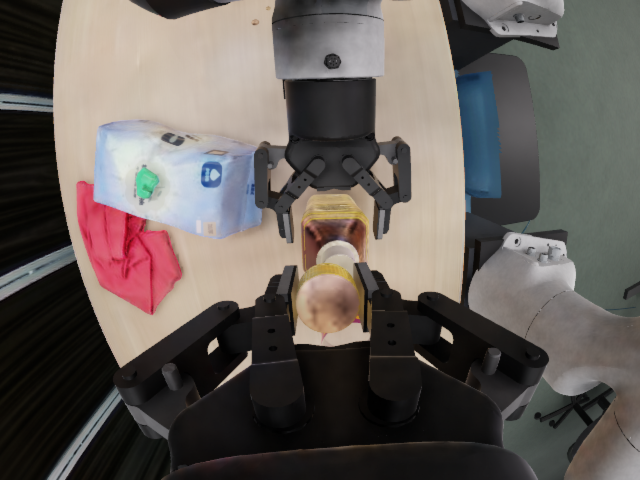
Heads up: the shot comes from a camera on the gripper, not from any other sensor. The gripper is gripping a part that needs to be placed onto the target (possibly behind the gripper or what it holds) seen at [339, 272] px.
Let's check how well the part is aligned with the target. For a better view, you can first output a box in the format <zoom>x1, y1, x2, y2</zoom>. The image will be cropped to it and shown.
<zoom>260, 210, 380, 330</zoom>
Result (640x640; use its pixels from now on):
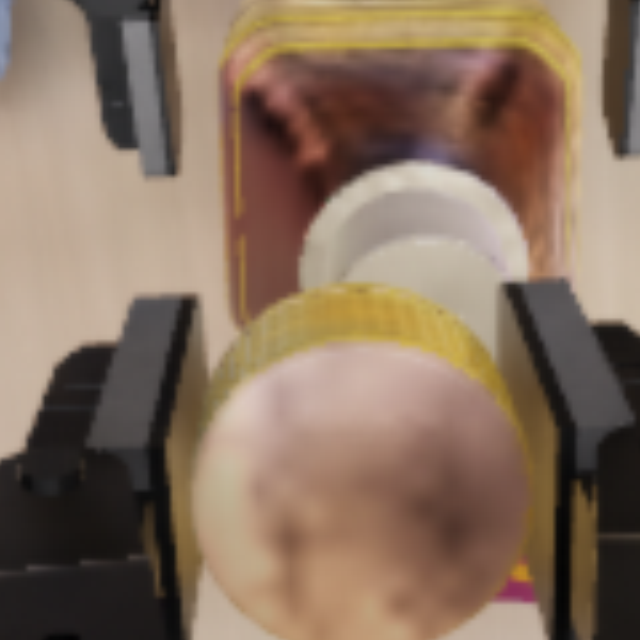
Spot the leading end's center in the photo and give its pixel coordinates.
(356, 433)
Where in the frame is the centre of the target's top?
(424, 332)
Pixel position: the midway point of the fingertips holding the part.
(354, 399)
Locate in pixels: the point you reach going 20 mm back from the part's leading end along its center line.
(362, 497)
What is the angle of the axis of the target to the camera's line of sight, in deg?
23°
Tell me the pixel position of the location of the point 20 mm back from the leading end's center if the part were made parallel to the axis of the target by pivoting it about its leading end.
(360, 528)
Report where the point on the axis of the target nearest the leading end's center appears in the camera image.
(444, 461)
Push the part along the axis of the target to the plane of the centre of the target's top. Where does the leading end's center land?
(351, 307)
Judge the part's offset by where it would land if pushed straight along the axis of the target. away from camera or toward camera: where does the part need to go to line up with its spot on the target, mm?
away from camera, 4.3 mm
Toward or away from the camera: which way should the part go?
Away from the camera
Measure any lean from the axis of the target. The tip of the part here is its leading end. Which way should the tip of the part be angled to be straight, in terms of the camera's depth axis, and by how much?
Toward the camera, 9°
